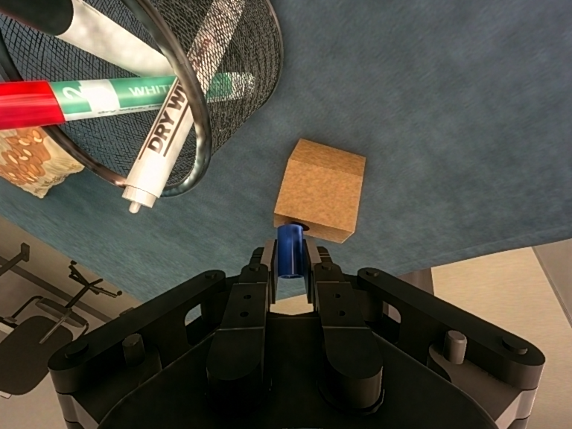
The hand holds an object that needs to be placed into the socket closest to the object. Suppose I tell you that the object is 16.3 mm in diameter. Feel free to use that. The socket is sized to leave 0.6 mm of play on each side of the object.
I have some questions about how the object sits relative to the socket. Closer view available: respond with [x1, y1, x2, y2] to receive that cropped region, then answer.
[230, 180, 350, 300]
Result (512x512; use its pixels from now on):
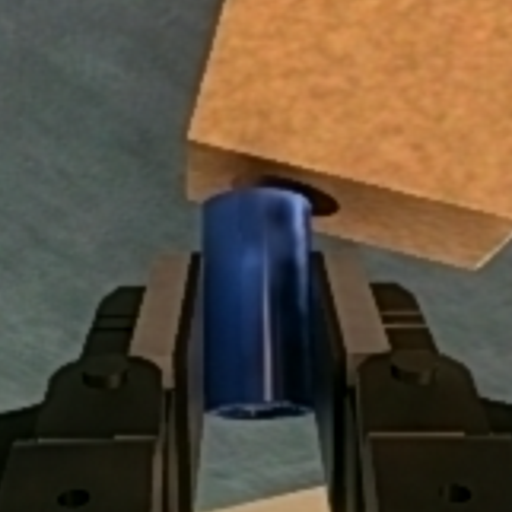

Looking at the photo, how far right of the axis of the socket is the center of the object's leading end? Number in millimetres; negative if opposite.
-4.0

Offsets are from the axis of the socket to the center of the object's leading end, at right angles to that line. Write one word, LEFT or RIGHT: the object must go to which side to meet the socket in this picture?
RIGHT

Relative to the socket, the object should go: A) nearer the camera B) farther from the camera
B

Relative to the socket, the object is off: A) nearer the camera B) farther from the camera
A

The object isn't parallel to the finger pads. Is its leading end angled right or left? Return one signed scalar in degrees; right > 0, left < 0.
0

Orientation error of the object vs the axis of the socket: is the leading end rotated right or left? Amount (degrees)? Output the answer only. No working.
left, 15 degrees

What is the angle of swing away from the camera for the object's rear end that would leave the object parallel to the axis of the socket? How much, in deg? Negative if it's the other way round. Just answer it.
1

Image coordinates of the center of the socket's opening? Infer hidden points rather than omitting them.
(284, 196)

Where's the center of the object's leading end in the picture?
(254, 205)

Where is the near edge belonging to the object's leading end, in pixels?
(258, 187)

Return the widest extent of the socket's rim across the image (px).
113 px

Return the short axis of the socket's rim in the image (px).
35 px

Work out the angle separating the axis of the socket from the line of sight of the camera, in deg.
72 degrees

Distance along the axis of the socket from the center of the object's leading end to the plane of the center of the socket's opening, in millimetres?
4.3 mm

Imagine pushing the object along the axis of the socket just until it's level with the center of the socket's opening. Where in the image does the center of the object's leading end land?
(261, 178)

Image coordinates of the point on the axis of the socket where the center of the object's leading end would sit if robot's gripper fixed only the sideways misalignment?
(277, 222)
